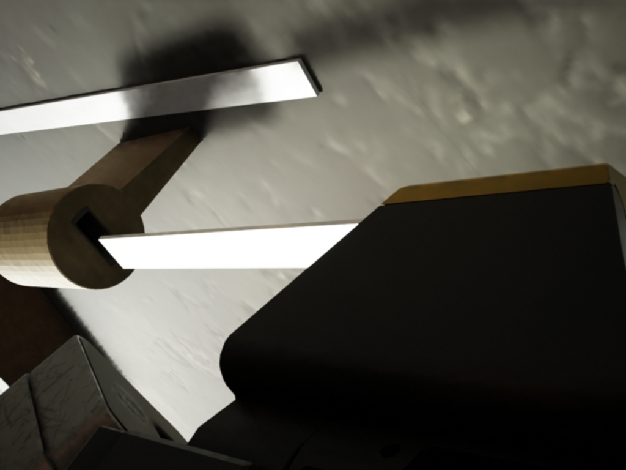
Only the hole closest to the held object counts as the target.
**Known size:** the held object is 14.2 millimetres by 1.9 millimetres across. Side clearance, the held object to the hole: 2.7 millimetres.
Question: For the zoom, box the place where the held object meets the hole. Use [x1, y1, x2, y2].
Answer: [50, 140, 230, 320]
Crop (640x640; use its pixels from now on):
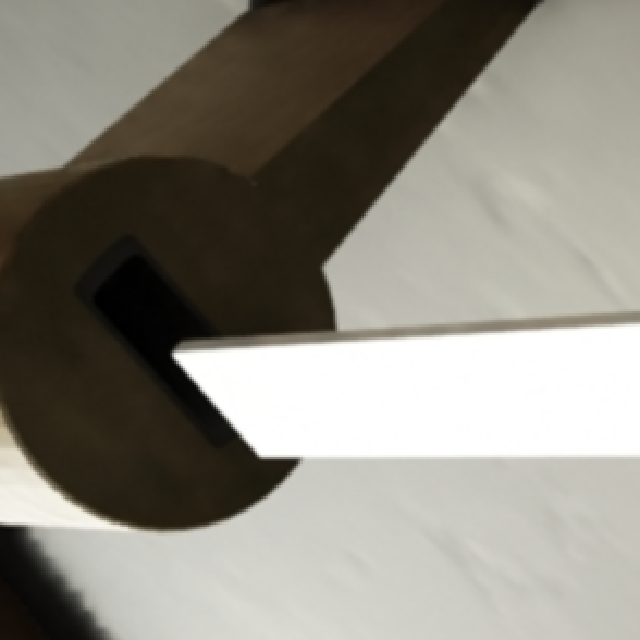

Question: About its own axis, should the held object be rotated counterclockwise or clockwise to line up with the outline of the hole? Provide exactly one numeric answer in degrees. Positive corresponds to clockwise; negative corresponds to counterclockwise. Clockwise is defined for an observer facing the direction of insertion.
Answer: -1
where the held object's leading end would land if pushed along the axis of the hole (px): (122, 401)

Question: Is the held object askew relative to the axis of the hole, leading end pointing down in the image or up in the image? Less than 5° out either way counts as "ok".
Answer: ok
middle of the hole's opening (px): (174, 342)
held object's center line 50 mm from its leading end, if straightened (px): (523, 394)

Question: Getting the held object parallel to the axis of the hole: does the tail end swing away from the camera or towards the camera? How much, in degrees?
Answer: towards, 1°
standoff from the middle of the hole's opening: 21.0 mm

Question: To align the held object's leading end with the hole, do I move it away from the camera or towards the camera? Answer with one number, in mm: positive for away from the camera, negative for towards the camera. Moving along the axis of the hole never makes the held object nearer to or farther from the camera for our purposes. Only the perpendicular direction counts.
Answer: +6.0

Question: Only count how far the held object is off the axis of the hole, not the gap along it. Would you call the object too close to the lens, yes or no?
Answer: Yes
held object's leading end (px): (223, 399)
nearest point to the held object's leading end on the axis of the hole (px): (277, 337)
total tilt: 1°
